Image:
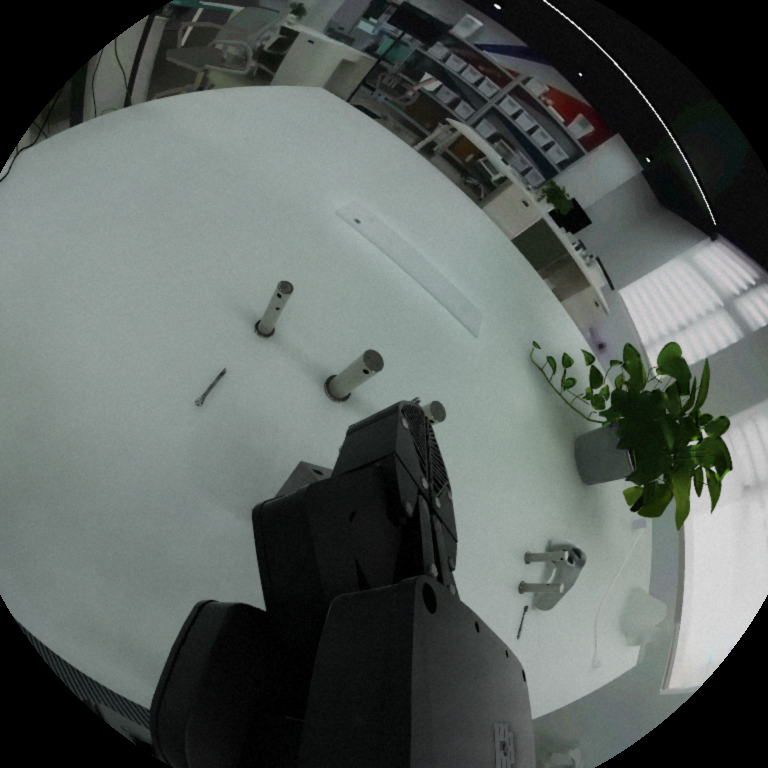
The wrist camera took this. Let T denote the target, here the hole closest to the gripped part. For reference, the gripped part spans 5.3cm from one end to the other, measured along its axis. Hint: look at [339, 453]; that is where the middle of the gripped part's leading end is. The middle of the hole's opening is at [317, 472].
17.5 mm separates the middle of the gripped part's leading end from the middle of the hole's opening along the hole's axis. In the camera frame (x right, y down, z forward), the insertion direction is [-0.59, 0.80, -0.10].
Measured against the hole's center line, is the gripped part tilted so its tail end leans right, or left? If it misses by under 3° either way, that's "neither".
right
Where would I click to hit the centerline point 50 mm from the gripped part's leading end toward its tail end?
[414, 403]
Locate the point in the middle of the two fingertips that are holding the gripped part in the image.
[398, 416]
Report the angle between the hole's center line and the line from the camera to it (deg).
75°
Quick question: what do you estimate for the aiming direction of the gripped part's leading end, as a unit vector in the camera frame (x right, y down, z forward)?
[-0.83, 0.55, -0.07]
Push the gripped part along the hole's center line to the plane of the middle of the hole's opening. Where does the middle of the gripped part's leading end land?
[321, 477]
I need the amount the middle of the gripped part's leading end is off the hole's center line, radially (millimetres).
5.9 mm
